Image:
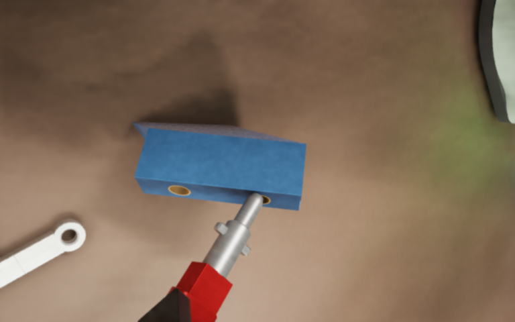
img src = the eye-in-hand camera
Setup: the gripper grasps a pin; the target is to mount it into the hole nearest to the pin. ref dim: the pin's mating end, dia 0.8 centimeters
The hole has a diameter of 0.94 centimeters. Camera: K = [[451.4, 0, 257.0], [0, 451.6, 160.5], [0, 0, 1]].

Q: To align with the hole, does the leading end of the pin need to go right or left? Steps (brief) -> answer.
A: Leading end at [258, 196], hole at [259, 199]
Gap along the axis ≈ 1.1 mm
Pushed straight in, it lands at [258, 194]
Its miss has a component of 1.6 px left
Scale that way ≈ 2.14 px/mm
Offset = 1.6 / 2.14 = 0.7 mm
Final answer: Right
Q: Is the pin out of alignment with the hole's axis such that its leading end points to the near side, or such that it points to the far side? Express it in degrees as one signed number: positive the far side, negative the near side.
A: 3
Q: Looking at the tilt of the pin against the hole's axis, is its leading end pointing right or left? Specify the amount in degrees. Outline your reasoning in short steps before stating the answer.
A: Leading end at [258, 196]
50 mm back along its center line: [201, 292]
If it were straight, that would be at [242, 307]
The difference has a component of 42.9 px left
At about 2.46 px/mm, that's 42.9 / 2.46 = 17.4 mm
Its tail end leans asin(17.4 / 50) = 20° that way, so its leading end points right
Final answer: 20 deg right
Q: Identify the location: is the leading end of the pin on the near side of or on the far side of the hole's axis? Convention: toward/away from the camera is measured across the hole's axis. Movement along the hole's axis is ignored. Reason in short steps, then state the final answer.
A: Leading end at [258, 196], hole at [259, 199]
Gap along the axis ≈ 1.1 mm
Pushed straight in, it lands at [258, 194]
Its miss has a component of 5.3 px to the near side
Scale that way ≈ 0.87 px/mm
Offset = 5.3 / 0.87 = 6.1 mm
Final answer: Near side
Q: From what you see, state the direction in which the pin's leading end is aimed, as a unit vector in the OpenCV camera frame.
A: [0.46, -0.74, 0.49]
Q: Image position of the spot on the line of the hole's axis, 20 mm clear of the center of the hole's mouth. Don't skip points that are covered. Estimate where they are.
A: [253, 239]
